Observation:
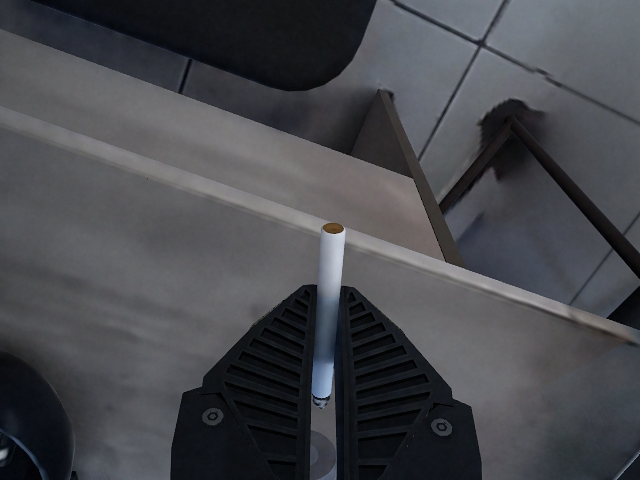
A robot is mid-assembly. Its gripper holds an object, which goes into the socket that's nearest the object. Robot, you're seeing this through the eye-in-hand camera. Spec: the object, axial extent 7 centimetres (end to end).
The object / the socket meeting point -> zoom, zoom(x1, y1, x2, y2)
zoom(250, 300, 420, 470)
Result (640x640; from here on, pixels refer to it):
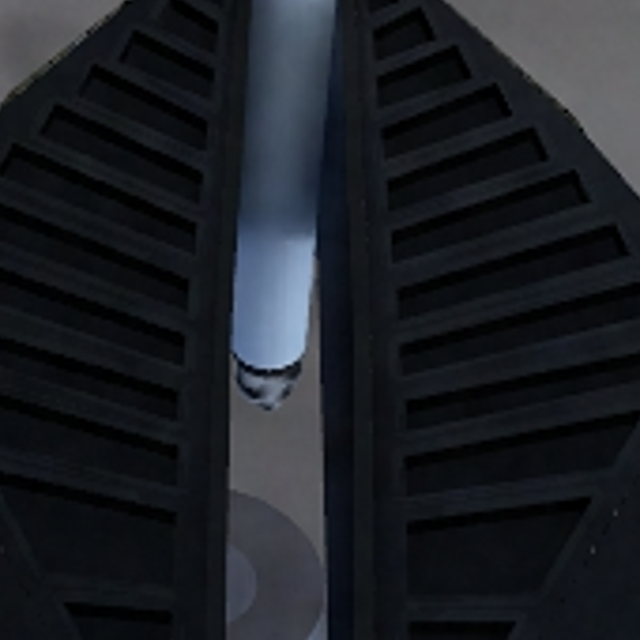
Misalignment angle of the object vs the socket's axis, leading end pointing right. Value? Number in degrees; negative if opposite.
1
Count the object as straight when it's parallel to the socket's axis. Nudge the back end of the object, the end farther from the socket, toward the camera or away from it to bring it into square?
Away from it
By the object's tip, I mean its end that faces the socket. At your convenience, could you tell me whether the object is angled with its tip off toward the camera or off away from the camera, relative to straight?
Away
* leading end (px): [263, 395]
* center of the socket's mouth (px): [202, 579]
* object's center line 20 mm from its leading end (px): [275, 234]
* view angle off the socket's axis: 42 deg
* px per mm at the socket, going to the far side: 8.5
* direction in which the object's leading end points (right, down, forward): [-0.05, 0.83, 0.55]
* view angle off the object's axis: 40 deg
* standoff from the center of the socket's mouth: 23.0 mm
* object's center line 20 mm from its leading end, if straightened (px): [281, 216]
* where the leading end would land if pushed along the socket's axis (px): [245, 581]
